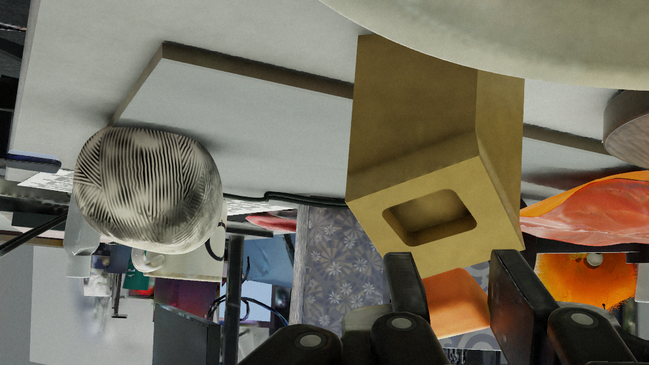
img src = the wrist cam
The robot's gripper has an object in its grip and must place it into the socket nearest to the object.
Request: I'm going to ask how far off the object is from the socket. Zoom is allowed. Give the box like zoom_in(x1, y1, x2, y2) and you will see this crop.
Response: zoom_in(360, 145, 580, 365)
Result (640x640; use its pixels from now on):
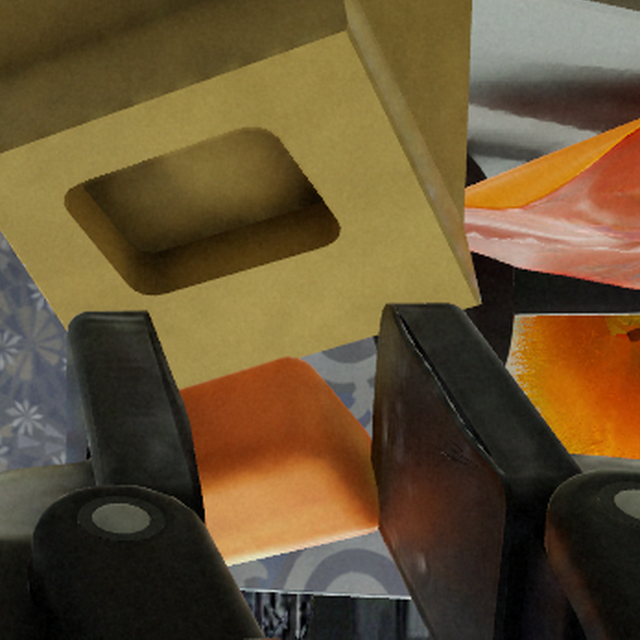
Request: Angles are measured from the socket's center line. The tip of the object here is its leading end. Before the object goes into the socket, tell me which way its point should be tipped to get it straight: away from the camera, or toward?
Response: Away
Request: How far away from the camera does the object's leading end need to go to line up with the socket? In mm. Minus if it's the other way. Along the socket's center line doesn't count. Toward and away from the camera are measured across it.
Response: 0.0
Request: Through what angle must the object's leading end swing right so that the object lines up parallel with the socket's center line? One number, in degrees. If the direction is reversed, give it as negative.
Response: 1
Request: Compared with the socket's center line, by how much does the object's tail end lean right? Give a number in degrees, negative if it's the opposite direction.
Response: 1
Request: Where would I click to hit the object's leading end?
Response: x=239, y=418
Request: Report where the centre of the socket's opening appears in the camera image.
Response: x=201, y=215
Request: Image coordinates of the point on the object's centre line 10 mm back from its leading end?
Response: x=247, y=502
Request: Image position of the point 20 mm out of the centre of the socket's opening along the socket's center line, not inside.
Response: x=211, y=347
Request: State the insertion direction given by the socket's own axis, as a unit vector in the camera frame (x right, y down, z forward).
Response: [0.08, -0.63, 0.78]
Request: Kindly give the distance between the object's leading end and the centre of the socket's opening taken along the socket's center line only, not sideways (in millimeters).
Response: 29.7 mm
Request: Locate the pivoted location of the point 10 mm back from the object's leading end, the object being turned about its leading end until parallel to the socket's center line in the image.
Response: x=245, y=498
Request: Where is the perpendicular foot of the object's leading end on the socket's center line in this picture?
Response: x=216, y=419
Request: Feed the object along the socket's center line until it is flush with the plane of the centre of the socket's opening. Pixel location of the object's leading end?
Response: x=222, y=214
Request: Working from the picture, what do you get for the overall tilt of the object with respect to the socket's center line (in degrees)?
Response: 3°
